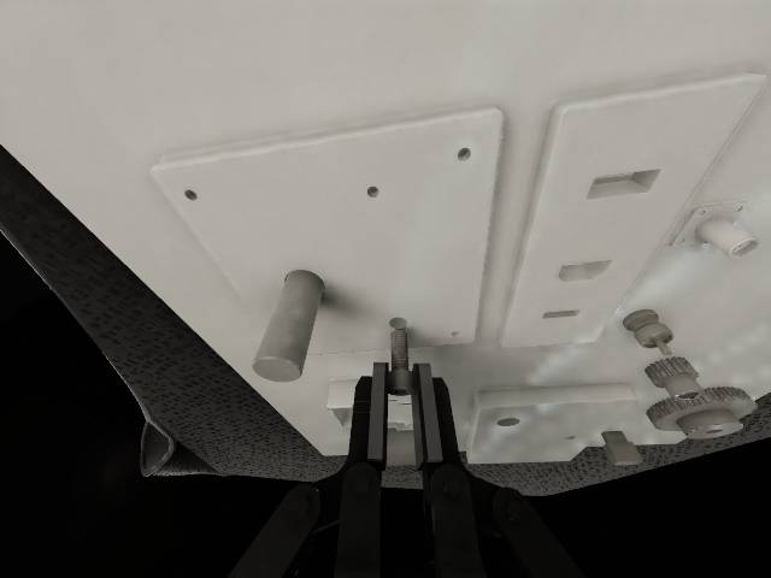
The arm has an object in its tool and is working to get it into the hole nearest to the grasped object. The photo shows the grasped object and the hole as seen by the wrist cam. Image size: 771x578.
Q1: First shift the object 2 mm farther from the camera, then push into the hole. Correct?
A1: No. That move goes the wrong way. Tilt the object's rear end 9° closer to the camera, pivoting on its leading end. Move the object 2 mm closer to the camera. Then guide it straight in.
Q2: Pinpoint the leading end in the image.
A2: (398, 333)
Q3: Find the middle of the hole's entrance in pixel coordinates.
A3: (398, 323)
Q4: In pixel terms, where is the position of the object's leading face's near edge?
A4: (398, 329)
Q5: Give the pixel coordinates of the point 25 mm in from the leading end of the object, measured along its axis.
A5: (400, 384)
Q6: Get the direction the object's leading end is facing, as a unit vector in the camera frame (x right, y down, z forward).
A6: [0.00, -0.80, 0.60]
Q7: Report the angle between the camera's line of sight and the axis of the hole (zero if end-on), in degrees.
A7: 51°
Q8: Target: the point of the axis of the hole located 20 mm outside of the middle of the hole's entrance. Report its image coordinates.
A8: (399, 357)
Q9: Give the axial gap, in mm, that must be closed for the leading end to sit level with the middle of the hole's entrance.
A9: 5 mm
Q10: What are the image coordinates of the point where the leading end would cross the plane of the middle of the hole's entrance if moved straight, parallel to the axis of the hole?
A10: (398, 325)
